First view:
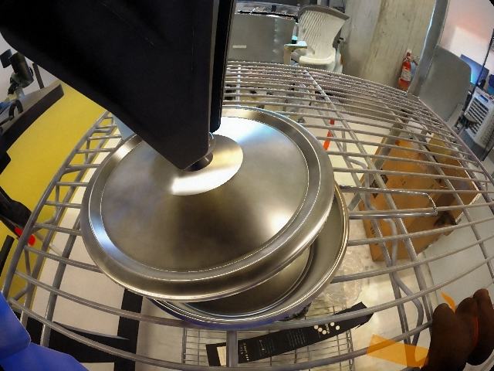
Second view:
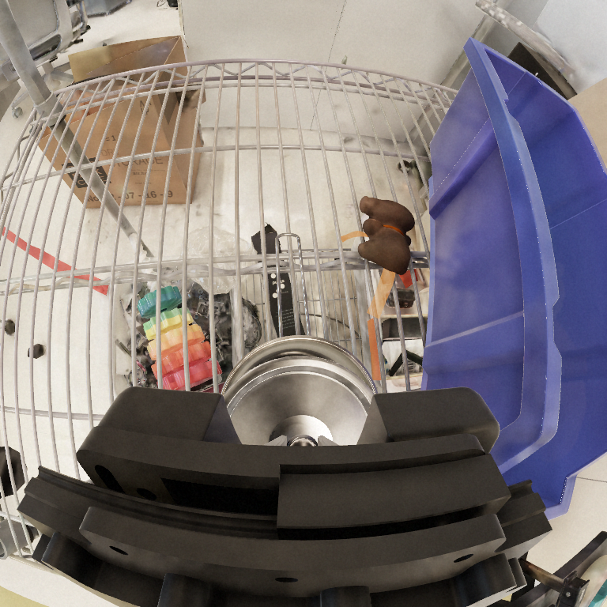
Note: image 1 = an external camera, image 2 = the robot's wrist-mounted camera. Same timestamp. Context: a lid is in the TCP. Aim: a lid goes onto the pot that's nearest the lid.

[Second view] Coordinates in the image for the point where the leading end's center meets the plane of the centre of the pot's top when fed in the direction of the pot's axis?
(297, 440)

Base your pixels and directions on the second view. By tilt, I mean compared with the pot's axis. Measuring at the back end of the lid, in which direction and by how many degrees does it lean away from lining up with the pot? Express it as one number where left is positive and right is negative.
+2°

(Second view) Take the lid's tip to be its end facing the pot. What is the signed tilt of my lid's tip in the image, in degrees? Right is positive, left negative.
2°

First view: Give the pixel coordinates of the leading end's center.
(197, 168)

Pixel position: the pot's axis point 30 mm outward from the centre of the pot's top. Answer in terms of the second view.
(311, 425)

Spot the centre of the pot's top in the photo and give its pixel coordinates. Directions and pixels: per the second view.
(302, 418)

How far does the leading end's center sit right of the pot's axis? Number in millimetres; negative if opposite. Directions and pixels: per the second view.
-3.0

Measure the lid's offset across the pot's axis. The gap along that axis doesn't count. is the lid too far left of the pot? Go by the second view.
yes

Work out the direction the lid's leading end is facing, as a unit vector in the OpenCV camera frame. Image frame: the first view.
[0.06, 0.70, 0.71]

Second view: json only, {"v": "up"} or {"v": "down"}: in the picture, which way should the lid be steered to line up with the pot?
{"v": "up"}

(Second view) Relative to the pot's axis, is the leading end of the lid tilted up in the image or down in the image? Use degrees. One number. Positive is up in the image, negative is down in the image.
+6

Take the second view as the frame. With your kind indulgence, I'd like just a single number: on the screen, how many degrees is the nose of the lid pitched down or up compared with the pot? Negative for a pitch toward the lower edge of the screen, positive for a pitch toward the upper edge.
+6°

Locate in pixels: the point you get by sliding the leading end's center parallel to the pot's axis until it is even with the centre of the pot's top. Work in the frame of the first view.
(200, 186)

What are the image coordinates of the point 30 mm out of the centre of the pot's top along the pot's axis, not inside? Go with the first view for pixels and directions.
(230, 130)

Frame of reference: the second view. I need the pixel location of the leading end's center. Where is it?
(299, 443)

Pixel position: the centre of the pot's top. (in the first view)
(230, 195)

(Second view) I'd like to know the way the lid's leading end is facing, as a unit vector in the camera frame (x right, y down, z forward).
[-0.12, 0.13, 0.98]

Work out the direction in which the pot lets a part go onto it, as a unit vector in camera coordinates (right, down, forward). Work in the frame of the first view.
[-0.05, 0.67, 0.74]

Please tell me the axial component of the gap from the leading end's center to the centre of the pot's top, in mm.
9.9
